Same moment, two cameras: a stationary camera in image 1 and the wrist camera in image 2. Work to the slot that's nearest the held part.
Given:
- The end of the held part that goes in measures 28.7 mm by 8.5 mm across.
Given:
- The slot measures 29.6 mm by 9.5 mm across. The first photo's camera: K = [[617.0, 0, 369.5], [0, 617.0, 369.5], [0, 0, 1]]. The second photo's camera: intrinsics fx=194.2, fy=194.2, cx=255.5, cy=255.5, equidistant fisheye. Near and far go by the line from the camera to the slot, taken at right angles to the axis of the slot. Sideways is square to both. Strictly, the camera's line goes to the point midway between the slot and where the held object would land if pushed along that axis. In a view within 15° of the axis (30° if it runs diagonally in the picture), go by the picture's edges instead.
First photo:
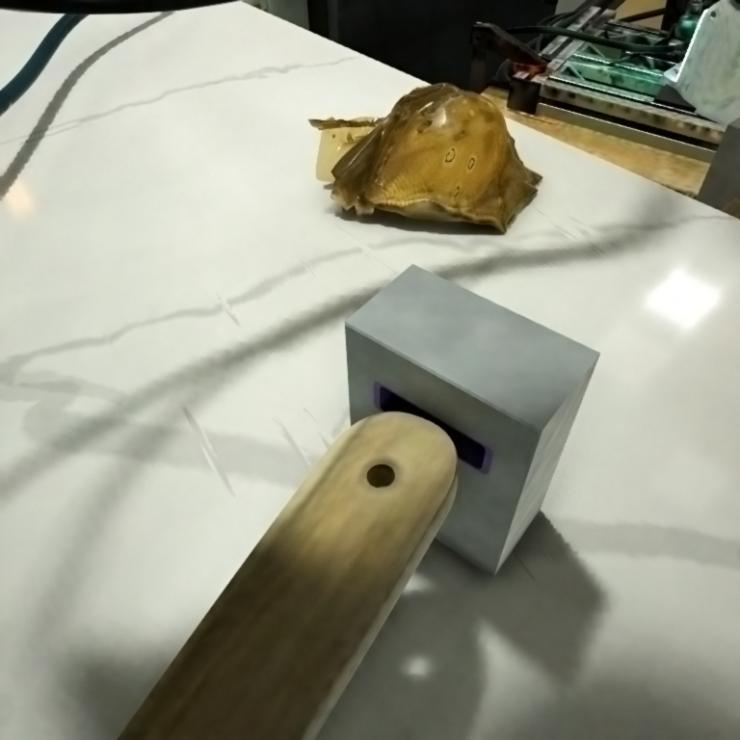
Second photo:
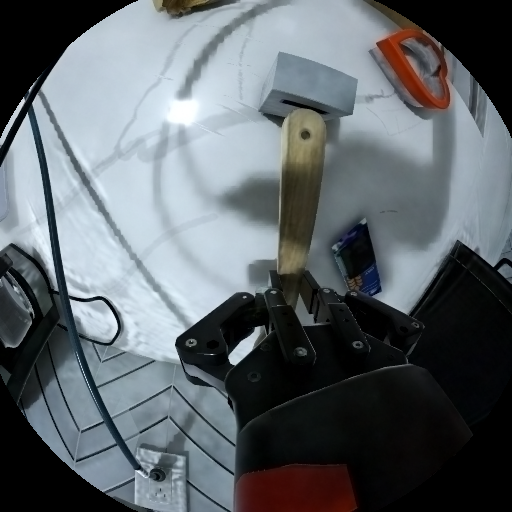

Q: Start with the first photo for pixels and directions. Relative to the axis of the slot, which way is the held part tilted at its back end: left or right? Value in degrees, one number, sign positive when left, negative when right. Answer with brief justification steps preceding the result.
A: Leading end at (422, 426)
50 mm back along its center line: (298, 617)
If it were straight, that would be at (268, 595)
The difference has a component of 36.8 px right
At about 5.43 px/mm, that's 36.8 / 5.43 = 6.8 mm
Its back end leans asin(6.8 / 50) = 8° that way, so its leading end points left
So: -8

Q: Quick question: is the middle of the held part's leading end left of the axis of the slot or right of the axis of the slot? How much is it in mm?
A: 1.3 mm left

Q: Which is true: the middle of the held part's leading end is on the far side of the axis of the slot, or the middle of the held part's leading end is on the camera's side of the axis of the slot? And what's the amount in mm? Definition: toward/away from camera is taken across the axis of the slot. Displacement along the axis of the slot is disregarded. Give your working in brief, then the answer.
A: The first photo: leading end at (422, 426), slot at (429, 427)
The second photo: leading end at (305, 109), slot at (304, 106)
Let g be the gap along the axis, d the offset away from the first photo's camera, and s the offset to the right in the first photo
s ≈ -1.3 mm
In the first photo it looks 1.0 mm out along the axis: 0.86 g + 0.52 d = 1.0
In the second photo it looks 0.4 mm across the axis (right is positive): -0.61 d + 0.79 s = 0.4
Solving: g = 2.6 mm, d = -2.3 mm
So: 2.3 mm to the camera's side

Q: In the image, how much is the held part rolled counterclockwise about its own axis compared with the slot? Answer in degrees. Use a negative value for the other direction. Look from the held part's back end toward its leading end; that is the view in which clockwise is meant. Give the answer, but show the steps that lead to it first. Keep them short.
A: Across its leading end, its midline runs from (395, 416) to (450, 437)
Matched to the slot, that would run from (395, 414) to (450, 439)
So it's rolled about 5° counterclockwise
So: 5

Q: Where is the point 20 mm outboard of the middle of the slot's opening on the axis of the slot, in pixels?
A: (376, 485)

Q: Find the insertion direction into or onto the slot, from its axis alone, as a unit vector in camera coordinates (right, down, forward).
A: [0.62, -0.59, 0.52]

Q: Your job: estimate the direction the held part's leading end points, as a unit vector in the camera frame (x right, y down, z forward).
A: [0.51, -0.65, 0.57]

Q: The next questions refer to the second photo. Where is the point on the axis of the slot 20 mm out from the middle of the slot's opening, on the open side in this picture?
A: (299, 133)

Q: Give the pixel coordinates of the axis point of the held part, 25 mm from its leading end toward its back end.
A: (303, 145)

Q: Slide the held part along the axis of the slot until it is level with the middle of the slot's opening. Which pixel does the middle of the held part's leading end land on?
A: (305, 106)

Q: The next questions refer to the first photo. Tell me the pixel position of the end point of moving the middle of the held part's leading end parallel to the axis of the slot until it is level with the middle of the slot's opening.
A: (428, 419)

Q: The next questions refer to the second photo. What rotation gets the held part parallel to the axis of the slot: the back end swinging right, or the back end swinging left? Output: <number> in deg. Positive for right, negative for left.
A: -8

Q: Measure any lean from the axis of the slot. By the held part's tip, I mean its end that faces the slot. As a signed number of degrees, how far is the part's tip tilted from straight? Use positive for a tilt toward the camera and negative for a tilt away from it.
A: +3°
